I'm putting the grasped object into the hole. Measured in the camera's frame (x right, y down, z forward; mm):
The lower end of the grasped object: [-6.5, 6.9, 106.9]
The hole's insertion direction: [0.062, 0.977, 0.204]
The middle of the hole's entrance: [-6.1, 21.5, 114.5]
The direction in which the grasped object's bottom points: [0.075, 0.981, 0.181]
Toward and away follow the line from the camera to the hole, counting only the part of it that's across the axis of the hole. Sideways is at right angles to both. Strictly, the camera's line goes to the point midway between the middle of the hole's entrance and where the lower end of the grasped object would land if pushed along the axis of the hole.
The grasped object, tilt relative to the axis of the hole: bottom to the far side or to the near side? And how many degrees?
near side, 1°

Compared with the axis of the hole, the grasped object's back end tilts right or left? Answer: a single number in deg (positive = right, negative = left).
-1

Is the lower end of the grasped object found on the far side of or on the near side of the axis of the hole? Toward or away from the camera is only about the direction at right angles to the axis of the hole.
near side

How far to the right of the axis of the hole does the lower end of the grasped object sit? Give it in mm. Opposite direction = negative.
0.2
